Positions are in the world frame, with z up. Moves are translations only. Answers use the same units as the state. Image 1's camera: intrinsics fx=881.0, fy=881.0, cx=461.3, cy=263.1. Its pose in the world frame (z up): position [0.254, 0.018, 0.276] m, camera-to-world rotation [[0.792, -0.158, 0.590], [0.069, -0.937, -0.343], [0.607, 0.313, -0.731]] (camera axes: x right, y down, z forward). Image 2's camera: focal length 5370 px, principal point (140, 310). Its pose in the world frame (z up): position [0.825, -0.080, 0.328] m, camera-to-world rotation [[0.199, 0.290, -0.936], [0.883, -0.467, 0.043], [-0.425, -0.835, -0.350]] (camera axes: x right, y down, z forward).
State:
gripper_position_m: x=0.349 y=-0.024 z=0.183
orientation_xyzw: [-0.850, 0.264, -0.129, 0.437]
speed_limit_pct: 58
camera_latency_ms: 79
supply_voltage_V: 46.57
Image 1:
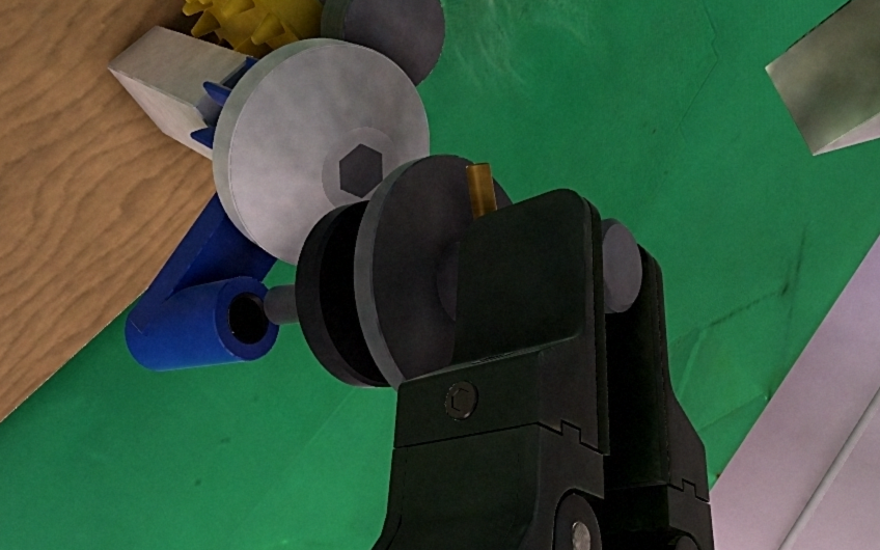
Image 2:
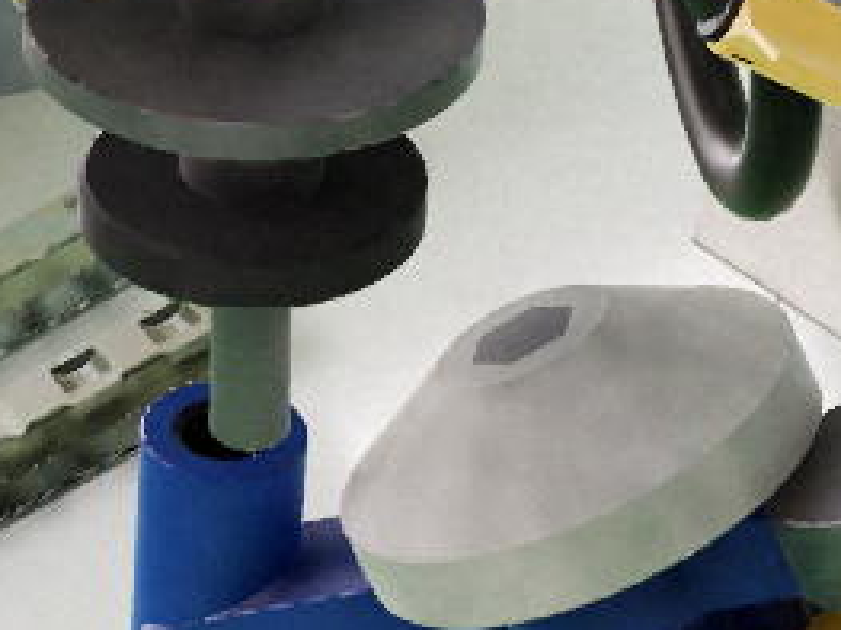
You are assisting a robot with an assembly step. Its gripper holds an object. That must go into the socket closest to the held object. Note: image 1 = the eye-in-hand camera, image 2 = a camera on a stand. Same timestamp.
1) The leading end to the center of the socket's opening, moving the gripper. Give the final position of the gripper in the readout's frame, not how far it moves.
x=0.343 y=-0.026 z=0.182
